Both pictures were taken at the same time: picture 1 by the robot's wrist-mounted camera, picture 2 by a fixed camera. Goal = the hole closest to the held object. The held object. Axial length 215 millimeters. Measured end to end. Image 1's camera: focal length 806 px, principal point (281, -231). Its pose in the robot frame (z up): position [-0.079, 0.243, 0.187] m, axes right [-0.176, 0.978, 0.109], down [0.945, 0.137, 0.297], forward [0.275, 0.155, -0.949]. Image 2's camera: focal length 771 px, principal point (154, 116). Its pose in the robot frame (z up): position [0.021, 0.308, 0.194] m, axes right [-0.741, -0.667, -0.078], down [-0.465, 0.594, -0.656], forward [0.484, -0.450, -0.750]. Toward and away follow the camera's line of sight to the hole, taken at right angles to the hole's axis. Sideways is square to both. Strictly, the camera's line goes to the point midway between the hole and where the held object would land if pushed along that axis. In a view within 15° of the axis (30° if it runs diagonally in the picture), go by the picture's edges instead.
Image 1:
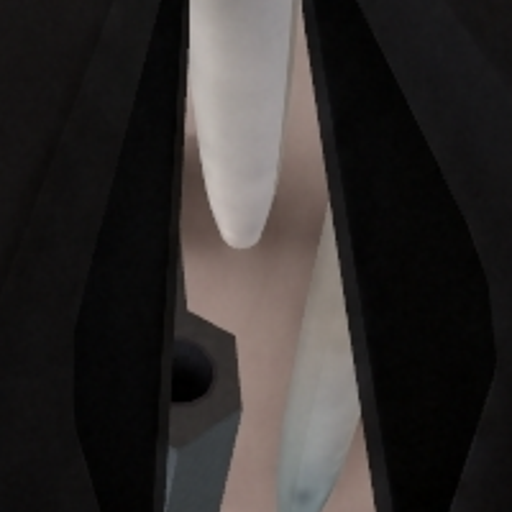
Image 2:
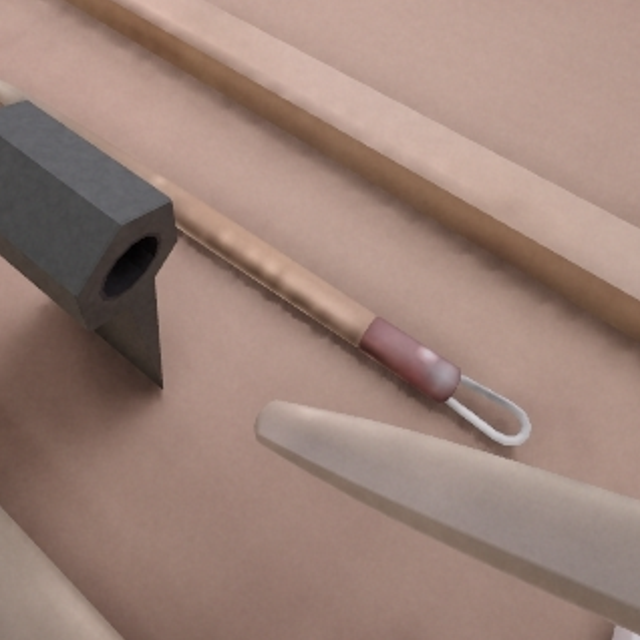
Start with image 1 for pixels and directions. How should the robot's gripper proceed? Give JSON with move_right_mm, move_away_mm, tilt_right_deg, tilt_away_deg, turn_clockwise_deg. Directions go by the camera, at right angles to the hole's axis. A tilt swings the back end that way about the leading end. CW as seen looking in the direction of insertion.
{"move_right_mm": -7.1, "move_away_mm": -0.9, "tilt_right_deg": 6, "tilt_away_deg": 23, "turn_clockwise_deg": 0}
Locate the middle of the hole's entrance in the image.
(176, 370)
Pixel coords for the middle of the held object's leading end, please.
(241, 233)
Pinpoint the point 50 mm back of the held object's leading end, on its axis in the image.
(239, 92)
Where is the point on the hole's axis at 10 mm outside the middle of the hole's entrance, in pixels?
(183, 332)
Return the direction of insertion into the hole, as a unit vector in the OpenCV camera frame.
[-0.18, 0.95, 0.28]
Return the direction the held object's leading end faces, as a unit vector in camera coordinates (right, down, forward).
[-0.03, 0.78, 0.63]
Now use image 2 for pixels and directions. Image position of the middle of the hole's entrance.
(131, 266)
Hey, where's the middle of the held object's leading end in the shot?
(262, 419)
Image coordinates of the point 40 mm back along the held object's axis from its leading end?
(534, 523)
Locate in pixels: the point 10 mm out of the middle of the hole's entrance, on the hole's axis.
(172, 297)
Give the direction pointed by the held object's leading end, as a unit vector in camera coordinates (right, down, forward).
[-0.77, -0.08, 0.64]
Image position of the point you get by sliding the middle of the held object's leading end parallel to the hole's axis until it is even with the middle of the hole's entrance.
(104, 291)
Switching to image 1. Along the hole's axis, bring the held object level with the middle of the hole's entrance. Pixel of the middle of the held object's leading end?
(212, 374)
